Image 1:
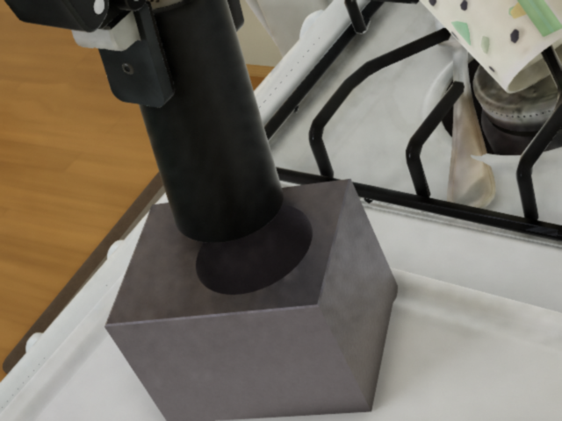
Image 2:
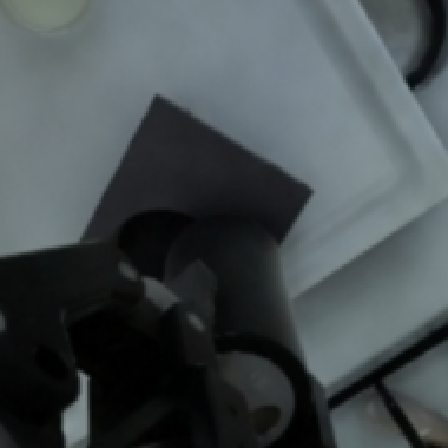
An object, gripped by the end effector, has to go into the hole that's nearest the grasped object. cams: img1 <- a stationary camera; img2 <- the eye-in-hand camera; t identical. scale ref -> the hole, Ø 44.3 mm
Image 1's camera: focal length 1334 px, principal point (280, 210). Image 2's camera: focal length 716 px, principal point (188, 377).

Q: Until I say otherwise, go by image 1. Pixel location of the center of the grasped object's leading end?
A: (229, 207)
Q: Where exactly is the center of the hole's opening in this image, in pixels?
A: (253, 248)
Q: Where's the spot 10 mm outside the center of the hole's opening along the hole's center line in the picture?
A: (243, 228)
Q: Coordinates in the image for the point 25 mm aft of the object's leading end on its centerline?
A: (212, 152)
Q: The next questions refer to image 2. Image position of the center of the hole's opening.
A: (162, 272)
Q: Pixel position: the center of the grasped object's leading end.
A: (224, 270)
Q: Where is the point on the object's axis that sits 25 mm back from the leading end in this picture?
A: (225, 298)
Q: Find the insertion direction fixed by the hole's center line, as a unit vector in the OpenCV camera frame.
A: [0.05, -0.34, 0.94]
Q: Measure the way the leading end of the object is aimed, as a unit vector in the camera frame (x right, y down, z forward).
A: [0.03, -0.48, 0.88]
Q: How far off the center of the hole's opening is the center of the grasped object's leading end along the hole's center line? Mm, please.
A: 4.2 mm
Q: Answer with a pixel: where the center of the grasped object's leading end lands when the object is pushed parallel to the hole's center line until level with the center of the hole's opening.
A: (224, 268)
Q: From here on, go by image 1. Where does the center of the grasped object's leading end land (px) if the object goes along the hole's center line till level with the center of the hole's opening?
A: (233, 215)
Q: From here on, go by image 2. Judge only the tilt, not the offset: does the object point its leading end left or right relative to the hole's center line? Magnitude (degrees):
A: 1° left
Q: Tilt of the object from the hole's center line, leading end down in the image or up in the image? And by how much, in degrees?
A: 9° up
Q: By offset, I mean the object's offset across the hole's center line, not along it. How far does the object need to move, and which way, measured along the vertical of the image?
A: 1.7 mm toward the bottom
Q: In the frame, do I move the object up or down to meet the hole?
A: down
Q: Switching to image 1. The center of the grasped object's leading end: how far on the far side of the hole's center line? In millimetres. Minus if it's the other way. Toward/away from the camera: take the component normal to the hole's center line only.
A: +22.2
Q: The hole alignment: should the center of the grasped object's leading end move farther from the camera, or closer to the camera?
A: Closer
